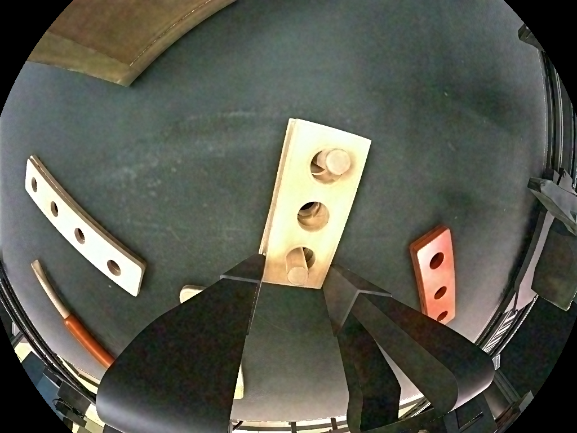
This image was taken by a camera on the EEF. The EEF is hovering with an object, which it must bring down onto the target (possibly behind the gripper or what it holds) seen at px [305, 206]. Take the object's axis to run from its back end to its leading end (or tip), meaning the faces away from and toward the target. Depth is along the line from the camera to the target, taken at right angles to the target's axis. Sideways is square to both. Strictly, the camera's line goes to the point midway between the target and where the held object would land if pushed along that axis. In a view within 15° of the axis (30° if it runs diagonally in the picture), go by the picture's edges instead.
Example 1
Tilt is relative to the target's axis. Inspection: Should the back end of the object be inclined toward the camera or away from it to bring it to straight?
The back end should be inclined 4° toward the camera.
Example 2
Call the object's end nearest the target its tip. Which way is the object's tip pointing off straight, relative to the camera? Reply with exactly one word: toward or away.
toward
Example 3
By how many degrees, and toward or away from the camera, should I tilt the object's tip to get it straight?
4 degrees, away from the camera.
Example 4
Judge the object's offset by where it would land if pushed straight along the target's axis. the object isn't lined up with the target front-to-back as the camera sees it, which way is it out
back, away from the camera
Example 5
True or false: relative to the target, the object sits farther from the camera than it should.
True
